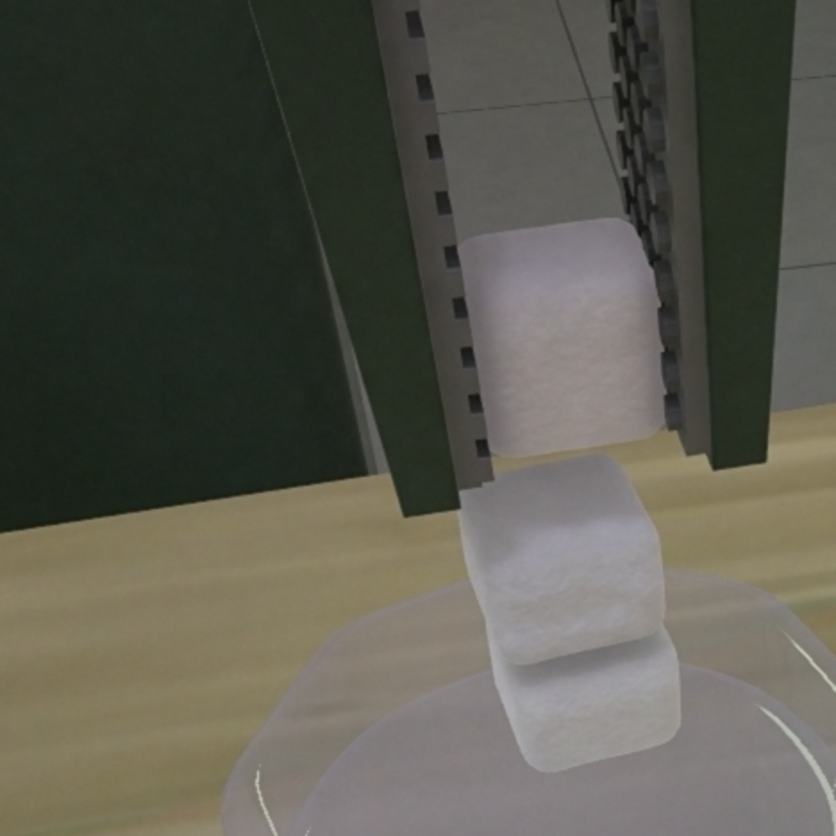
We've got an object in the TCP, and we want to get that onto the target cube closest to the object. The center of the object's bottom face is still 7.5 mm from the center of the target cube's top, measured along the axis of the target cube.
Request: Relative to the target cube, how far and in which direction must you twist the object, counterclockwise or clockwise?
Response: Twist it 5° counterclockwise.
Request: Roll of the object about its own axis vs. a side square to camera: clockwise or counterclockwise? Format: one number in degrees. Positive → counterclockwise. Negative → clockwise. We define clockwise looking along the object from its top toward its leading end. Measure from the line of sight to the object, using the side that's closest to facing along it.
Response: +6
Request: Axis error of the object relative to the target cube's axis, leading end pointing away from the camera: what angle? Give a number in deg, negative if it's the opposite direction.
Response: +1
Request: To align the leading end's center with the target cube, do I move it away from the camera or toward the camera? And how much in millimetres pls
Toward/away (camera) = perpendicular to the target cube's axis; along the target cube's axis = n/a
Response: Toward, 0.8 mm
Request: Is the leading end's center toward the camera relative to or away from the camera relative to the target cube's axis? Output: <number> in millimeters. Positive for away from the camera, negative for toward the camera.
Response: +0.8
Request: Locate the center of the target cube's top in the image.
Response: x=554, y=500
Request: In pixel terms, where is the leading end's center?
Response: x=570, y=421
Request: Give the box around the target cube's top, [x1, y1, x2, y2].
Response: [455, 440, 657, 565]
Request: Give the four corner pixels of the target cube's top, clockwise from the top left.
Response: x=455, y=472, x=611, y=440, x=657, y=529, x=490, y=565
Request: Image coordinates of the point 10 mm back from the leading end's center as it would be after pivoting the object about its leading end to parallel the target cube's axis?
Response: x=558, y=318
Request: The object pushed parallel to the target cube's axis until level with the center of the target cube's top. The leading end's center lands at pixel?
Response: x=578, y=492
